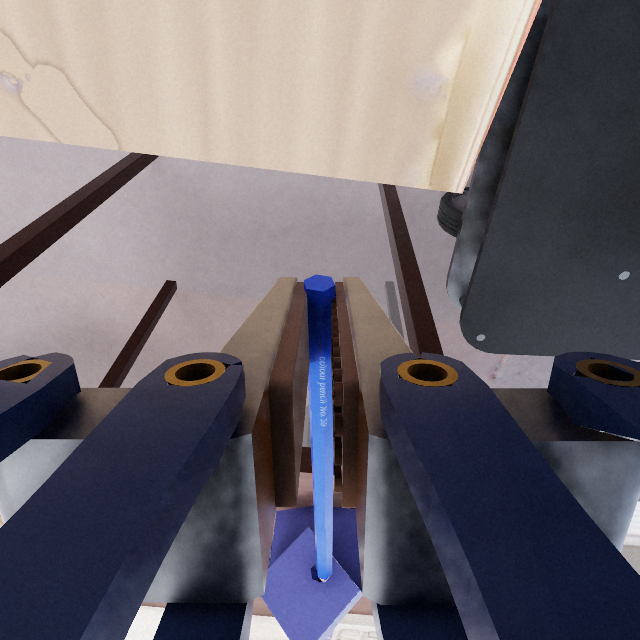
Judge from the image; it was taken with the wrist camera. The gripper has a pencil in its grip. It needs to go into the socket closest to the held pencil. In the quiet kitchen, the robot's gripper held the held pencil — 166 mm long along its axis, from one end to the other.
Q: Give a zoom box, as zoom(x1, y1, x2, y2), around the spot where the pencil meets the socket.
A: zoom(250, 540, 350, 640)
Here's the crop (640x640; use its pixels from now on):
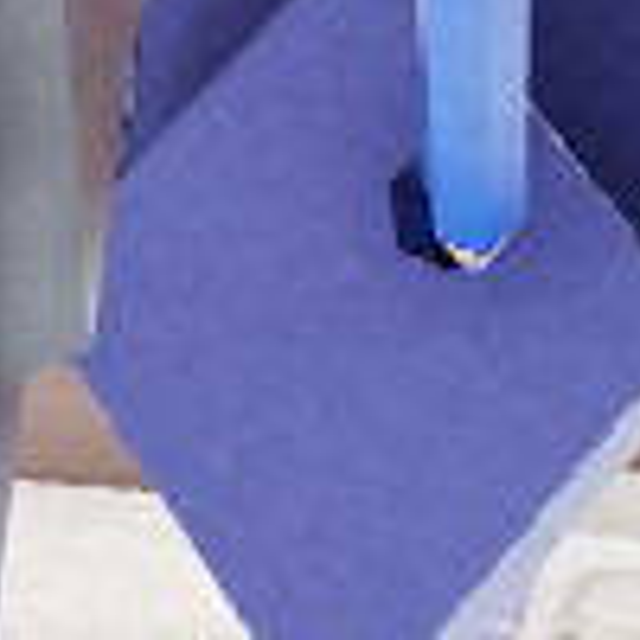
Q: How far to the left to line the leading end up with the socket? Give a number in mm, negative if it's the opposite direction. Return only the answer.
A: 2.9
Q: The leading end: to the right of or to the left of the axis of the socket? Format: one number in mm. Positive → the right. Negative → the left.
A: 2.9
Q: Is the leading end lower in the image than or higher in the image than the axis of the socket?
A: Lower
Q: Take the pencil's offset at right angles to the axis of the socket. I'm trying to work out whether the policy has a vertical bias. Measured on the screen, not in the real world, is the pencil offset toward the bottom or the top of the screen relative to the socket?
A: Bottom
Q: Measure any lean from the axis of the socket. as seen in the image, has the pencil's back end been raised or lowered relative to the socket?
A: it's been raised.
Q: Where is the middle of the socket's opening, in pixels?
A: [440, 205]
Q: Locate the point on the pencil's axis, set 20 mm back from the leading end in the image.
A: [474, 151]
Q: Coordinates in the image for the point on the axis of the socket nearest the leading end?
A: [437, 203]
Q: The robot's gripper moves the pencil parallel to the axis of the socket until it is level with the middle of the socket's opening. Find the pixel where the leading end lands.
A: [478, 269]
